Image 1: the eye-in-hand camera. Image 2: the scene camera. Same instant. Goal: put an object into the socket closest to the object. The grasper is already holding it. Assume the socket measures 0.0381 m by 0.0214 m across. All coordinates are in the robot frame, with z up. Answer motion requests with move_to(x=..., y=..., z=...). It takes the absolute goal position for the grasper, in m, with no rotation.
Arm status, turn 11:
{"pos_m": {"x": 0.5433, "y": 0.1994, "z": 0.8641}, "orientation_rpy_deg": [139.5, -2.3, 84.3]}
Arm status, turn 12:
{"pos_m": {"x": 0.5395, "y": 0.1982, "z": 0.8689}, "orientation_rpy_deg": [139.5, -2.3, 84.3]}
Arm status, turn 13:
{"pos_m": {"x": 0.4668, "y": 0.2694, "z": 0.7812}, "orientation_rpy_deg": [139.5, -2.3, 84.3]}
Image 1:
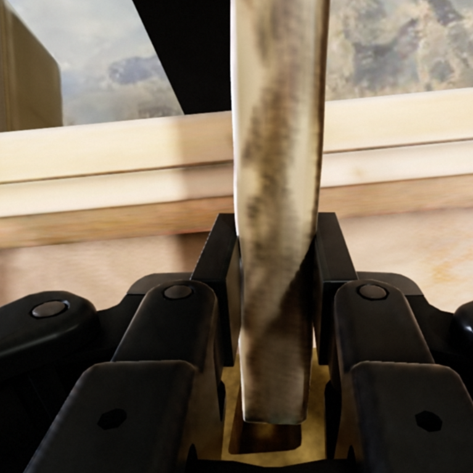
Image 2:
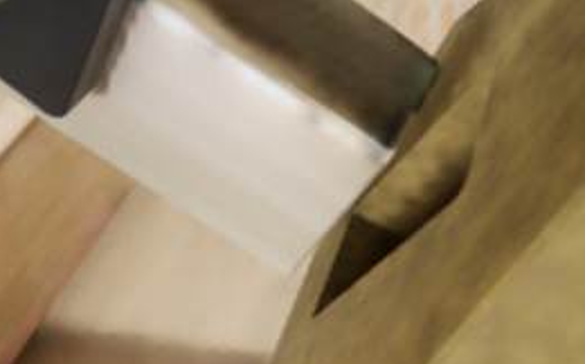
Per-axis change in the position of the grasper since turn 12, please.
{"x": -0.0727, "y": 0.0712, "z": -0.0877}
